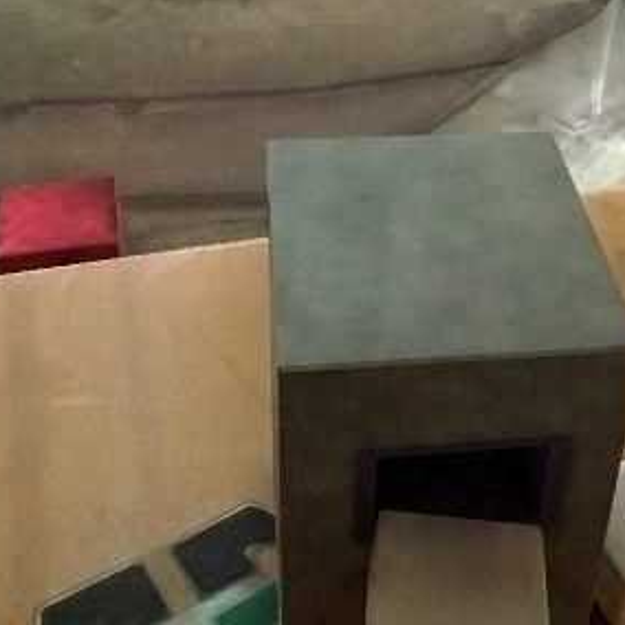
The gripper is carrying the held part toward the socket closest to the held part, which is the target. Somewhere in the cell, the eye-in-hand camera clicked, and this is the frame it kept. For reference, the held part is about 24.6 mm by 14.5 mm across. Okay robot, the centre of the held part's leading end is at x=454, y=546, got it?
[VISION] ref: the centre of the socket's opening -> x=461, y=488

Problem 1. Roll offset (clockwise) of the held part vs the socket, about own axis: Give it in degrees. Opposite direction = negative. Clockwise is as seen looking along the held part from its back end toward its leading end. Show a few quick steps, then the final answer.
Across its leading end, its midline runs from x=373, y=538 to x=533, y=554
Matched to the socket, that would run from x=373, y=542 to x=534, y=550
So it's rolled about 5° clockwise
So: 5
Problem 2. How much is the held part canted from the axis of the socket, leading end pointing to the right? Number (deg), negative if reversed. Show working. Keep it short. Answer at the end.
Leading end at x=454, y=546
10 mm back along its center line: x=454, y=605
If it were straight, that would be at x=465, y=604
The difference has a component of 10.8 px to the left
At about 6.92 px/mm, that's 10.8 / 6.92 = 1.6 mm
Its back end leans asin(1.6 / 10) = 9° that way, so its leading end points to the right
So: 9
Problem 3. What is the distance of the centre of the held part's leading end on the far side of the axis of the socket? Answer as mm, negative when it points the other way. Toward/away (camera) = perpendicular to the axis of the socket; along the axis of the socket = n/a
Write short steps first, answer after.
Leading end at x=454, y=546, socket at x=461, y=488
Gap along the axis ≈ 3.6 mm
Pushed straight in, it lands at x=450, y=527
Its miss has a component of 35.7 px further from the camera
Scale that way ≈ 4.35 px/mm
Offset = 35.7 / 4.35 = 8.2 mm
So: 8.2
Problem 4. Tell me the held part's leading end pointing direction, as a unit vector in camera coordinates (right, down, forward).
[0.01, -0.52, 0.85]
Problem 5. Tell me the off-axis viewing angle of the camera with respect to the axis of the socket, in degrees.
50 deg
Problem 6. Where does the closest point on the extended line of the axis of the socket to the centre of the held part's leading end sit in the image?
x=465, y=507
